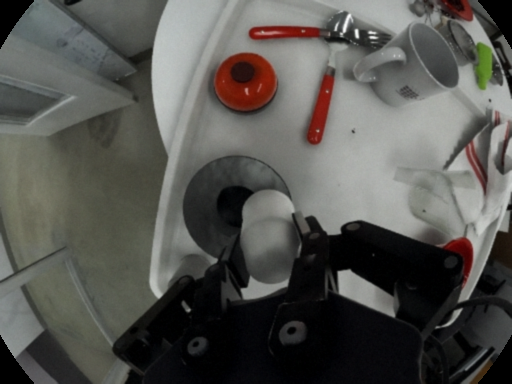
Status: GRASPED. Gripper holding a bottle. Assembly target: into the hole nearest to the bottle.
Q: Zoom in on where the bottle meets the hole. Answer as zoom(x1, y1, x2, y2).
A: zoom(180, 150, 360, 330)
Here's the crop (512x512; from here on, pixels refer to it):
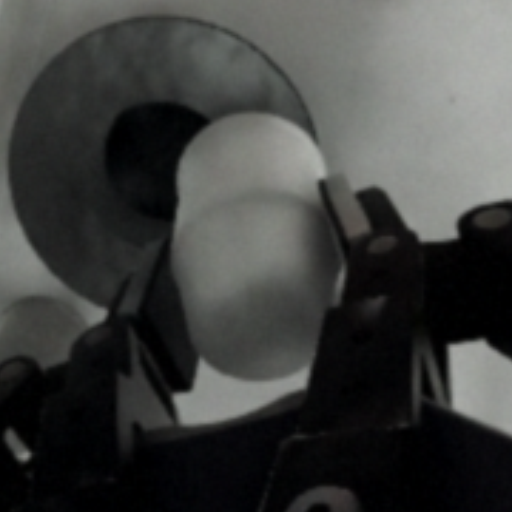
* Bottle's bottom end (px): [251, 181]
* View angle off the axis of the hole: 15.1°
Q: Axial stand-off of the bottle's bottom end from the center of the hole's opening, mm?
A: Unclear at this size: about 0 to 10 mm. A closer look would settle it.
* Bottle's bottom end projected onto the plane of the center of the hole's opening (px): [250, 177]
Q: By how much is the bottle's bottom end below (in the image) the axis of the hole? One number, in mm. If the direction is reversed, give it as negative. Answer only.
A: -0.6
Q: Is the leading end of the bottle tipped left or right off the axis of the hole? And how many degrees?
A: 1.3° right
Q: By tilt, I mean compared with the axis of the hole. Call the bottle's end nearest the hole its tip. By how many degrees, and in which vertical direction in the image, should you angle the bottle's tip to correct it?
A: 11.2° down
